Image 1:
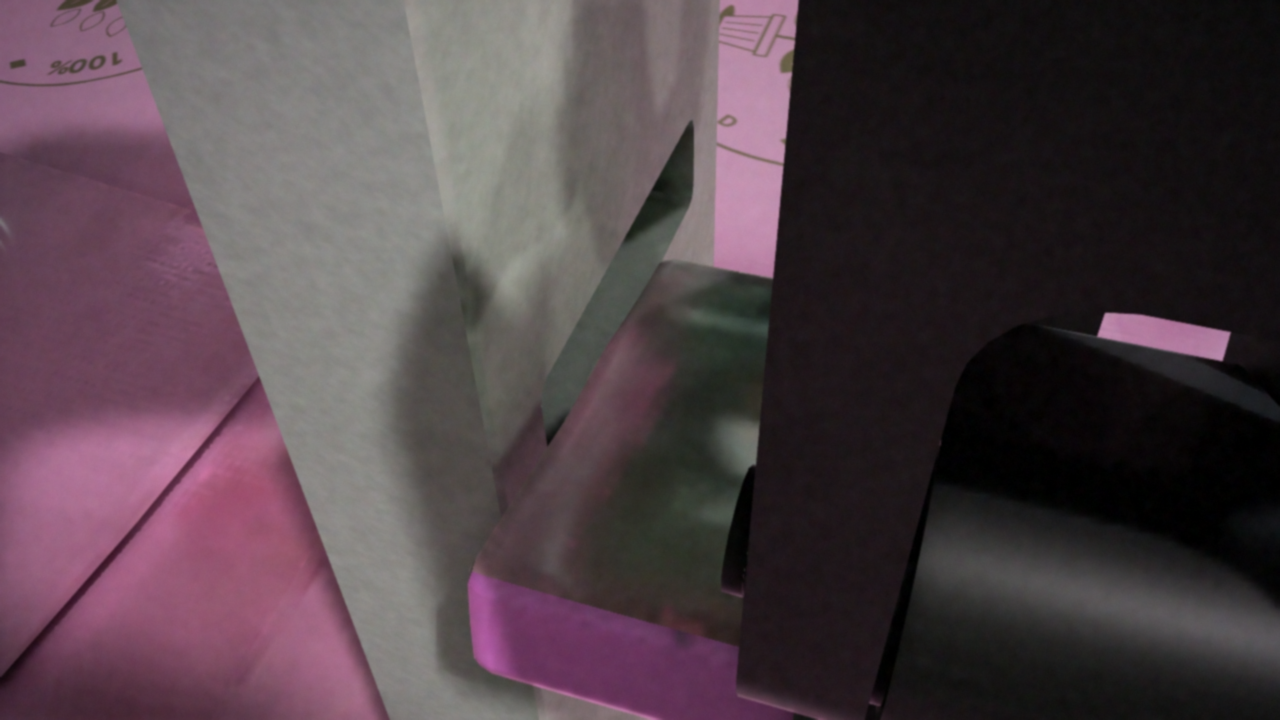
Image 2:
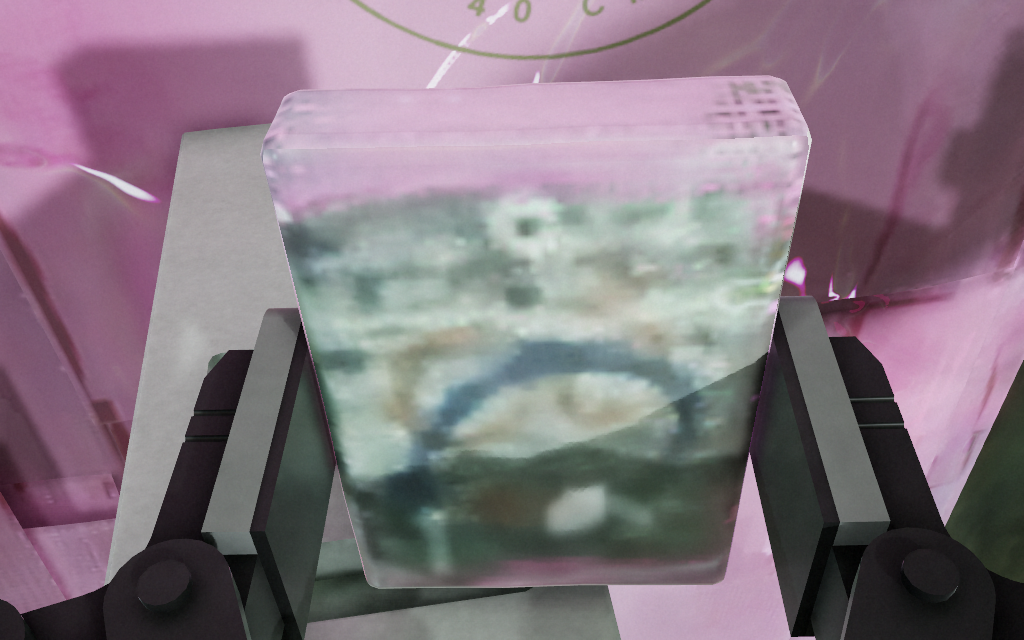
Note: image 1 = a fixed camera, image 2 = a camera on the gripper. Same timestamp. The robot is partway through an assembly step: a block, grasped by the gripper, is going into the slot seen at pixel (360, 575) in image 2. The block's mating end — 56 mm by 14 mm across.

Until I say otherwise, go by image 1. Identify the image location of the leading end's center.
[575, 430]
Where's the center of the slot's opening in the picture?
[629, 277]
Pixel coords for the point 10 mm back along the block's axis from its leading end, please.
[665, 452]
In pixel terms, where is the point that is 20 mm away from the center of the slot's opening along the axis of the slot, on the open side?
[783, 308]
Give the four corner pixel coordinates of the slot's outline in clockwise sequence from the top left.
[694, 112], [693, 198], [551, 479], [539, 390]
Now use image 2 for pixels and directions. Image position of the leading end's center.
[544, 555]
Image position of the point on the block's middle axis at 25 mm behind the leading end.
[542, 453]
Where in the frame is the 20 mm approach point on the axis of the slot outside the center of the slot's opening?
[342, 501]
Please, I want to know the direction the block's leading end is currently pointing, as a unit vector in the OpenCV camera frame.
[0.04, 0.74, 0.67]
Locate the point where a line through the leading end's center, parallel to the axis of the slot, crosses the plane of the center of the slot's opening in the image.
[544, 570]
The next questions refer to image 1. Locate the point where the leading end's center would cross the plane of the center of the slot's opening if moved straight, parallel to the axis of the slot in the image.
[537, 421]
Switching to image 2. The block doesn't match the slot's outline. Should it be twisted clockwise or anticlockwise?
anticlockwise
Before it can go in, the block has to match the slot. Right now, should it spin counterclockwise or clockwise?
counterclockwise
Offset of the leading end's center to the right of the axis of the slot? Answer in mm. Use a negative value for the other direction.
29.8
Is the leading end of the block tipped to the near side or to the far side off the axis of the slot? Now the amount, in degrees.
1° to the near side
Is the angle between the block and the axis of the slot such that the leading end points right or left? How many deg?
1° right
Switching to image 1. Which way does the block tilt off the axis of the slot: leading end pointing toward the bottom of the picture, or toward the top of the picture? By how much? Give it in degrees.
0°
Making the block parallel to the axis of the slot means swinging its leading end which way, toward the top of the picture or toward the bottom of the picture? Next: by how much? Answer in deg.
0°
